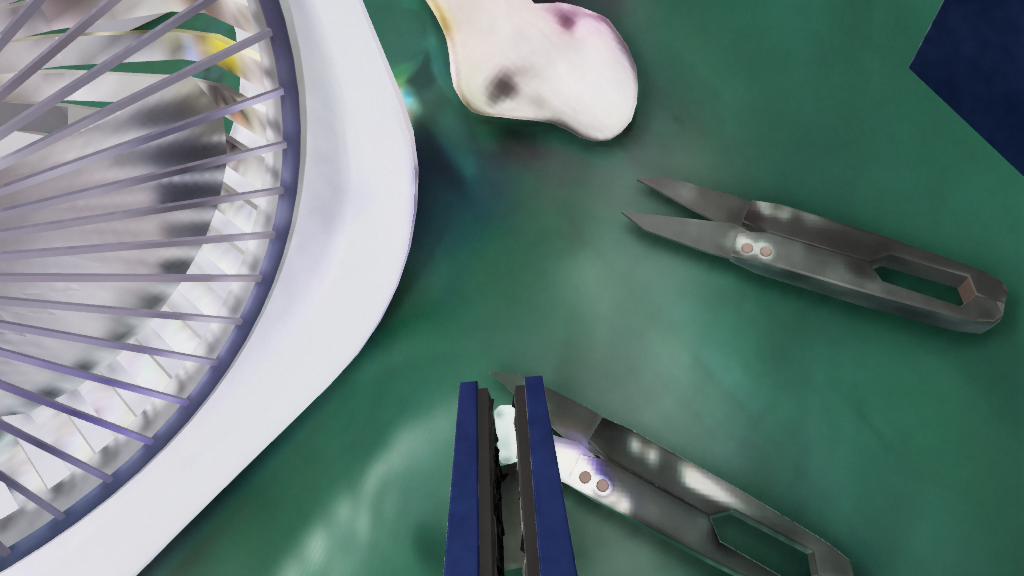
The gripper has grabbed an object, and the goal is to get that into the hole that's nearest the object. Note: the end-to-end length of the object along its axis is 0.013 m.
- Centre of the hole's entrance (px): x=496, y=480
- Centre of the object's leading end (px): x=511, y=461
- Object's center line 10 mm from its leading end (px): x=507, y=419
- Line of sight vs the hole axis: 47°

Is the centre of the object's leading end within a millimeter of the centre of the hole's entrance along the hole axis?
No
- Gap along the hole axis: 7 mm
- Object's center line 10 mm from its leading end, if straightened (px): x=502, y=426
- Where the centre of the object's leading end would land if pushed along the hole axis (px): x=516, y=484

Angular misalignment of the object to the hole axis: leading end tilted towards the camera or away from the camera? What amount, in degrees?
Towards, 13°

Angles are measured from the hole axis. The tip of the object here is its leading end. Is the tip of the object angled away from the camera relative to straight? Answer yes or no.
no

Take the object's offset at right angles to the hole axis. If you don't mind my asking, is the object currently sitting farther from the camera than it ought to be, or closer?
closer

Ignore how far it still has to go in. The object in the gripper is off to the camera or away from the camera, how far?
To the camera, 3 mm.
